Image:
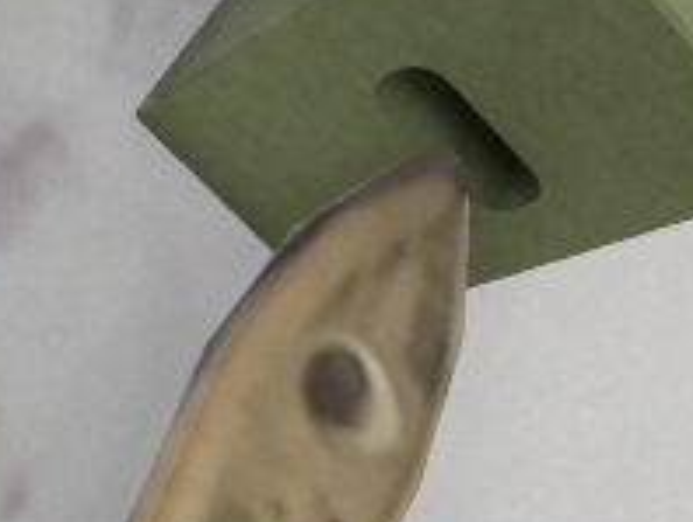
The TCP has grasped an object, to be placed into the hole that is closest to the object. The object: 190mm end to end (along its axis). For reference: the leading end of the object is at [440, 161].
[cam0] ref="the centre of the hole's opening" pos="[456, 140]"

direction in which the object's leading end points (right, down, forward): [0.40, -0.78, 0.47]
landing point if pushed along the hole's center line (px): [457, 137]

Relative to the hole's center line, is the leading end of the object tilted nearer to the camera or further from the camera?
further

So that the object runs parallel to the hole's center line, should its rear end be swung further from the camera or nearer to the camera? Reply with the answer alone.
further
